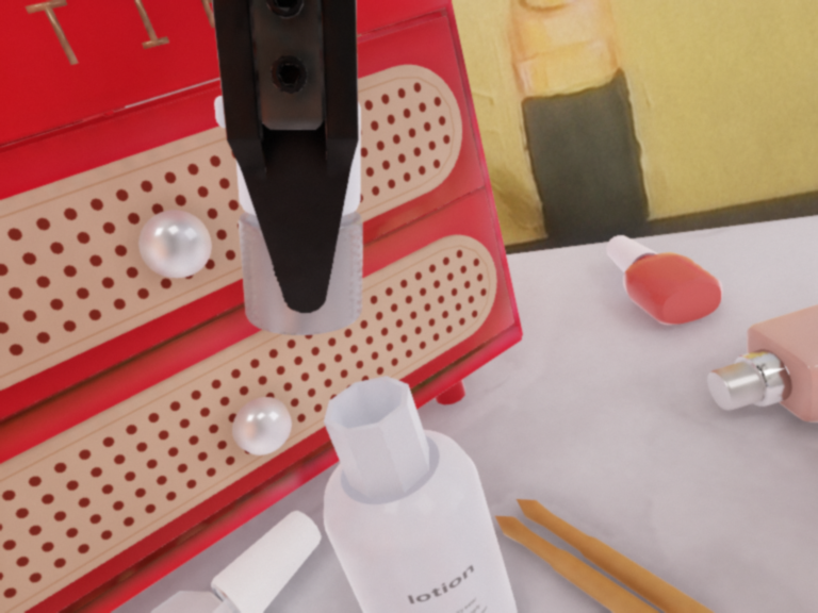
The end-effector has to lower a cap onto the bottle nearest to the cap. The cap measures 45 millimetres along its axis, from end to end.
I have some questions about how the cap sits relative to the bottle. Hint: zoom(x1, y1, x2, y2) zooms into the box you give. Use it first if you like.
zoom(220, 250, 470, 500)
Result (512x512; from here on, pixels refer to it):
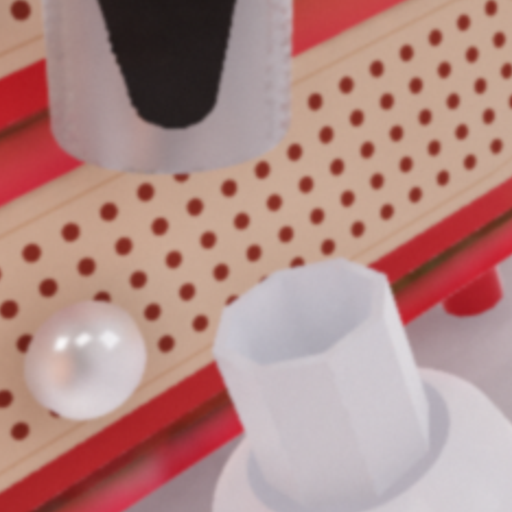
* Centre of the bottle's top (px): (300, 312)
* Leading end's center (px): (173, 129)
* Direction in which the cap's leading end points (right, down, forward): [-0.03, 0.93, 0.38]
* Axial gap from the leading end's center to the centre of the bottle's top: 21.4 mm
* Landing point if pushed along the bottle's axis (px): (237, 290)

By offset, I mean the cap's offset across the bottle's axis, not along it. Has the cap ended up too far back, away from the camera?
Yes

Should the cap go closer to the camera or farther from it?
Closer

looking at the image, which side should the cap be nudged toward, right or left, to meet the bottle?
right

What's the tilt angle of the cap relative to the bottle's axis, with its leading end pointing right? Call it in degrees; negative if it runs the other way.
-18

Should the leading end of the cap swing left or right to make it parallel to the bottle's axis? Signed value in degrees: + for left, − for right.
-18
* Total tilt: 18°
